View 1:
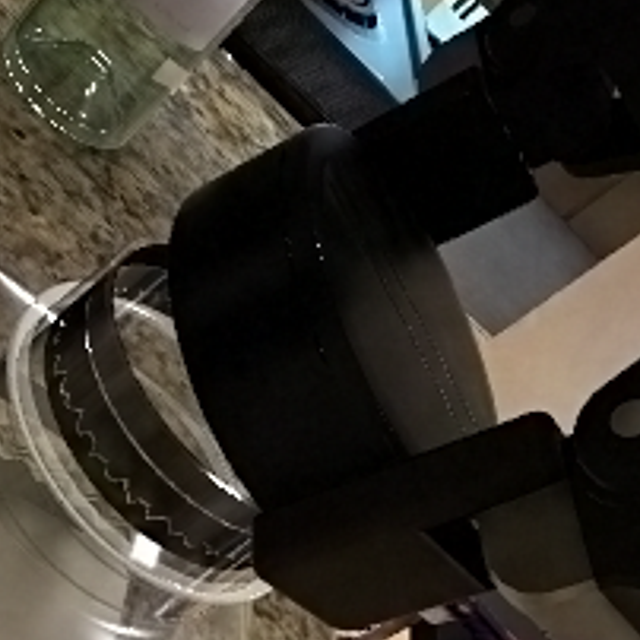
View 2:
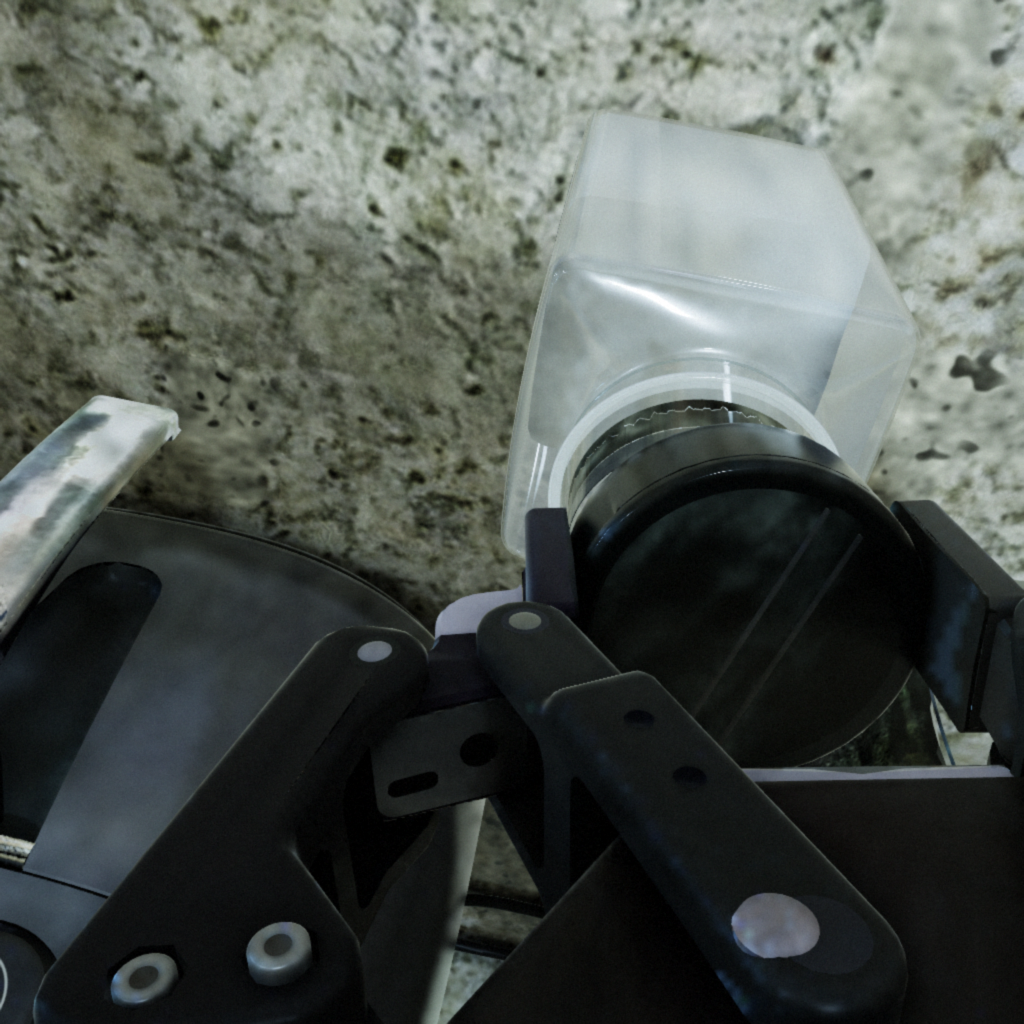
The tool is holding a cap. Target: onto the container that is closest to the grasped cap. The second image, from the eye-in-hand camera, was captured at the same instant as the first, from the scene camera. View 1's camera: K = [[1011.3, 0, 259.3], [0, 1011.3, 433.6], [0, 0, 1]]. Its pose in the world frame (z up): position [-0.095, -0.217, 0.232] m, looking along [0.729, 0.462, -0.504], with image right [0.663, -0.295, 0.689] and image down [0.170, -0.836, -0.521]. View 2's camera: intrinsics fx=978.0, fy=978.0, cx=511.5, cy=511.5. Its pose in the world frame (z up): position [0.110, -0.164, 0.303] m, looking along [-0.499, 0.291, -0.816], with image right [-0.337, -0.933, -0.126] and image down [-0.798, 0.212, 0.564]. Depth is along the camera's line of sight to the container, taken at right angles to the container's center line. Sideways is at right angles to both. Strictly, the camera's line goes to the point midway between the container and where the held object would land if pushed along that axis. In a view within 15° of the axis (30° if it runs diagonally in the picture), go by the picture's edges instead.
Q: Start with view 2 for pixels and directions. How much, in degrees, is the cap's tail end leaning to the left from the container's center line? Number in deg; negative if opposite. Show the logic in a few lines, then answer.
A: Leading end at (723, 576)
10 mm back along its center line: (734, 603)
If it were straight, that would be at (726, 614)
The difference has a component of 8.8 px to the right
At about 6.37 px/mm, that's 8.8 / 6.37 = 1.4 mm
Its tail end leans asin(1.4 / 10) = 8° that way, so its leading end points to the left
=> -8
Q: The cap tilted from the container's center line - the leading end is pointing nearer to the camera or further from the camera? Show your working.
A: Leading end at (723, 576)
10 mm back along its center line: (734, 603)
If it were straight, that would be at (726, 614)
The difference has a component of 9.3 px nearer to the camera
At about 4.79 px/mm, that's 9.3 / 4.79 = 1.9 mm
Its tail end leans asin(1.9 / 10) = 11° that way, so its leading end points further from the camera
=> Further
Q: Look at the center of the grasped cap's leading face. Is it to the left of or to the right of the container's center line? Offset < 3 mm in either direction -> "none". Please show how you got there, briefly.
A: Leading end at (723, 576), container at (696, 556)
Gap along the axis ≈ 7.3 mm
Pushed straight on, it lands at (721, 550)
Its miss has a component of 25.9 px to the right
Scale that way ≈ 5.78 px/mm
Offset = 25.9 / 5.78 = 4.5 mm
=> Right
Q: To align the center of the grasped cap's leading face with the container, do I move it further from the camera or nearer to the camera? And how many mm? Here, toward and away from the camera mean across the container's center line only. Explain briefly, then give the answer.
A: View 2: leading end at (723, 576), container at (696, 556)
View 1: leading end at (289, 372), container at (242, 374)
Let g be the gap along the axis, d the offset away from view 2's camera, and s the offset to the right in view 2
s ≈ 4.5 mm
In view 2 it looks 3.4 mm out along the axis: 0.6 g + 0.8 d - 0.02 s = 3.4
In view 1 it looks 5.1 mm out along the axis: 0.87 g - 0.33 d - 0.35 s = 5.1
Solving: g = 7.3 mm, d = -1.1 mm
=> Further, 1.1 mm
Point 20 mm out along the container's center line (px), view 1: (345, 290)
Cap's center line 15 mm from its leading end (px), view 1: (386, 330)
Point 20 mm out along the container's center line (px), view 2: (699, 631)
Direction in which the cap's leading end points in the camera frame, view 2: [0.02, -0.38, 0.92]
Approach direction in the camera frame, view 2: [0.13, -0.56, 0.82]
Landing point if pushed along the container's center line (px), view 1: (252, 401)
